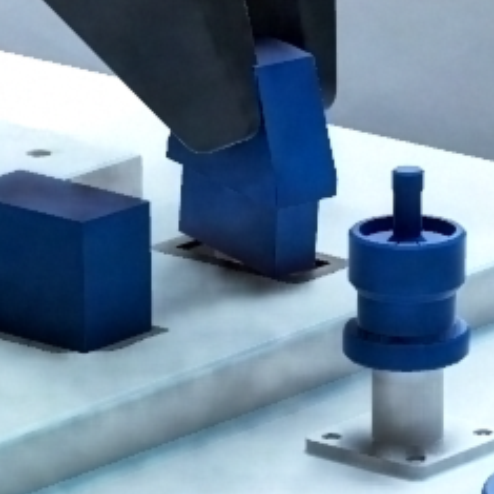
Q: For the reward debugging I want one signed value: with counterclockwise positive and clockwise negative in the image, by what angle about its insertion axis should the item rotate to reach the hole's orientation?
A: 11°

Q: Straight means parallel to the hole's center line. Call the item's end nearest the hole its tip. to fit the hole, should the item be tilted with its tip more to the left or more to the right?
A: right

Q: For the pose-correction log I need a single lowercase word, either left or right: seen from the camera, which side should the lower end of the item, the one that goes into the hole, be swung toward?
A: right

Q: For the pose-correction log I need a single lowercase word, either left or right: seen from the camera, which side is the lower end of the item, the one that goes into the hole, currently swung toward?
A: left

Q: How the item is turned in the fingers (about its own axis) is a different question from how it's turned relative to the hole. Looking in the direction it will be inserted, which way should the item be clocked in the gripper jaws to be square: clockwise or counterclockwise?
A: Counterclockwise

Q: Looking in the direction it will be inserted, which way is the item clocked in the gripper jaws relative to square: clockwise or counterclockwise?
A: Clockwise

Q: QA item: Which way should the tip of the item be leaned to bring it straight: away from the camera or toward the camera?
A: The tip should be leaned 4° toward the camera.

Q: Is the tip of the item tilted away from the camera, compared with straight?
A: Yes

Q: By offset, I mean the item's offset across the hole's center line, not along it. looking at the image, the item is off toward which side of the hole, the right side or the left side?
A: the left side

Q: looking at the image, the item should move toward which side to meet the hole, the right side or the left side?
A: the right side

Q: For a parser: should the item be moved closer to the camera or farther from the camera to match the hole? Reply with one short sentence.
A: It should be moved farther from the camera.

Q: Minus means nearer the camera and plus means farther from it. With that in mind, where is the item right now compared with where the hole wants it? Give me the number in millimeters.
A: -2.4 mm
